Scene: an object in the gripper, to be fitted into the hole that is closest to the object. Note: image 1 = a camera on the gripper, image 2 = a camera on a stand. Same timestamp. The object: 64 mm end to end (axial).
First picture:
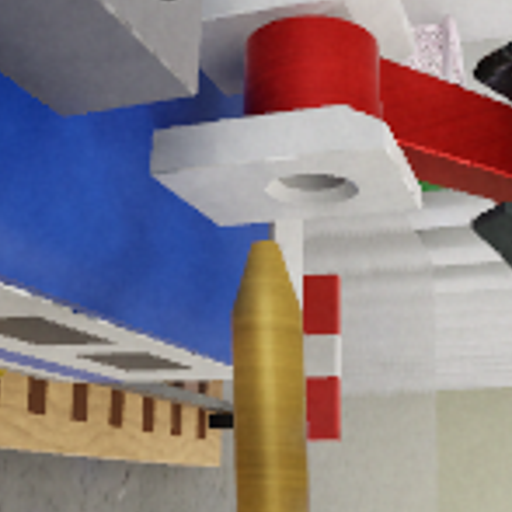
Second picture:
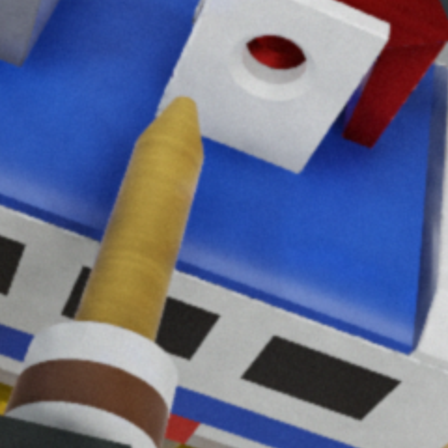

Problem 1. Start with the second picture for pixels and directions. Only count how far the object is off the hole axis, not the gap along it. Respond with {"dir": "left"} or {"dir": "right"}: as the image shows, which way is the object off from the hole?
{"dir": "left"}
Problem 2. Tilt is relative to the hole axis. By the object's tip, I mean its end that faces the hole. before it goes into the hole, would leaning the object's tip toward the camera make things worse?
no
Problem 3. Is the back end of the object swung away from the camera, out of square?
No
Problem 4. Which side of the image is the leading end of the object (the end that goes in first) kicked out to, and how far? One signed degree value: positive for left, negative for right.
2.0°
